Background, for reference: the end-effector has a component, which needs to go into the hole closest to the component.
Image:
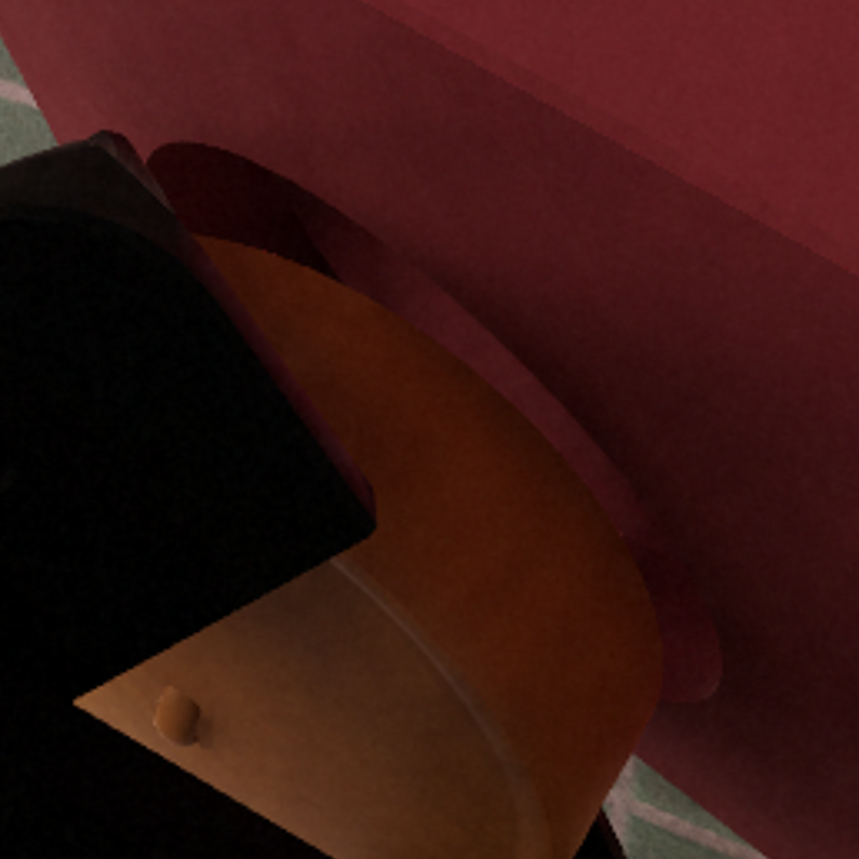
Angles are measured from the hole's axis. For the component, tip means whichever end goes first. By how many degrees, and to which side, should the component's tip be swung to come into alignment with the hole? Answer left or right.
5.6 degrees, right
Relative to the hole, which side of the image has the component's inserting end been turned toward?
Left
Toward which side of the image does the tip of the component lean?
Left
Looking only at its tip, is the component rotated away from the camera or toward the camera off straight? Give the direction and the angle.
Away from the camera, 16.2°
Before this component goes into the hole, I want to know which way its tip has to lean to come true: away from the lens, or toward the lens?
Toward the lens
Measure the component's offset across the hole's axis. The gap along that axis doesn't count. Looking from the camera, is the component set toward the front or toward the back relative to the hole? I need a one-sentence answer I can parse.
It is set toward the front.
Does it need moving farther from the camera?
Yes.
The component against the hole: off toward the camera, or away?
toward the camera
